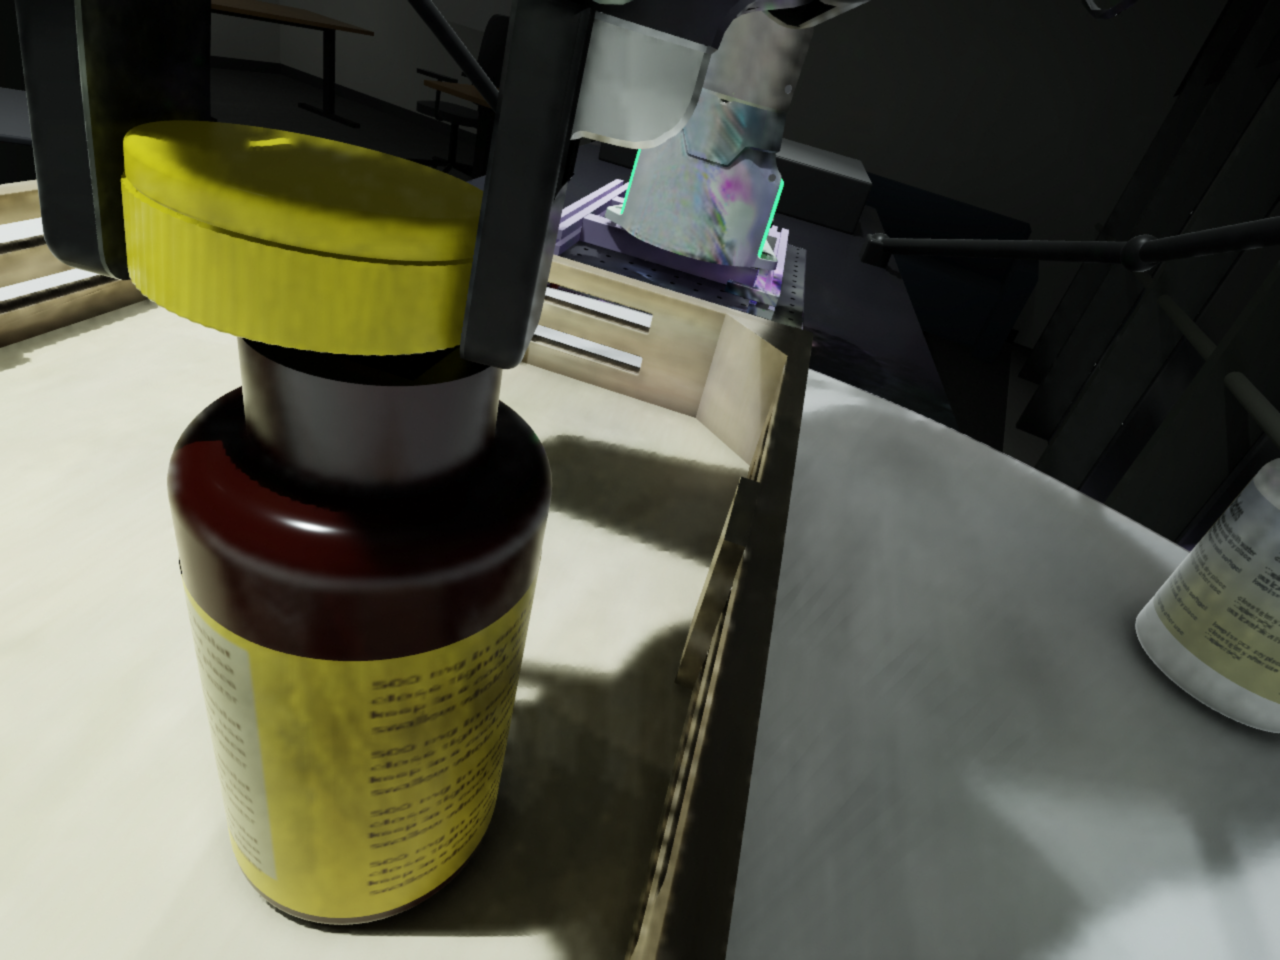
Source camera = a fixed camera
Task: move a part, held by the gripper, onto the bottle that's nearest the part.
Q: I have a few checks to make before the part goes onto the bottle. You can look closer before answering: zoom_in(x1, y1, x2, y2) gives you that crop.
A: zoom_in(30, 0, 680, 650)
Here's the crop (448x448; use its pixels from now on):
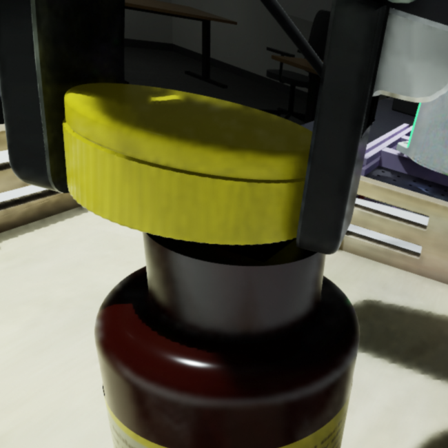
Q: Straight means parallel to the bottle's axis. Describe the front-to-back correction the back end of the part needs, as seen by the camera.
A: Leaning toward the camera
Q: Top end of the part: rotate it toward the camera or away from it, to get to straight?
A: Toward
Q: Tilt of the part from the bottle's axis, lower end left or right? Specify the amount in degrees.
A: Left, 3°
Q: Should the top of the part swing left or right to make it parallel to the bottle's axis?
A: Left
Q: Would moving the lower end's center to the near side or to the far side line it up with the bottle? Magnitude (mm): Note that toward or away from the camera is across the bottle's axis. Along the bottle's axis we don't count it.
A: Near side, 2.3 mm
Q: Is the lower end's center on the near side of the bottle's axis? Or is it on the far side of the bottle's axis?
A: Far side
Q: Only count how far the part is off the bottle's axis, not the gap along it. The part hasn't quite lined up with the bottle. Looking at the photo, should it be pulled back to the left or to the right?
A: It should be pulled back to the right.
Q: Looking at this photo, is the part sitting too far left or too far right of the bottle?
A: It's sitting too far left.
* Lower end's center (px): x=204, y=199
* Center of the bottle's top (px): x=240, y=224
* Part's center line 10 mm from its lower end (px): x=207, y=142
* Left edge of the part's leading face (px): x=70, y=180
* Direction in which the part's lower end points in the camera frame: [-0.25, 0.84, 0.48]
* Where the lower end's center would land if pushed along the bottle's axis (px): x=205, y=216
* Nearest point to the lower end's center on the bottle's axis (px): x=240, y=207
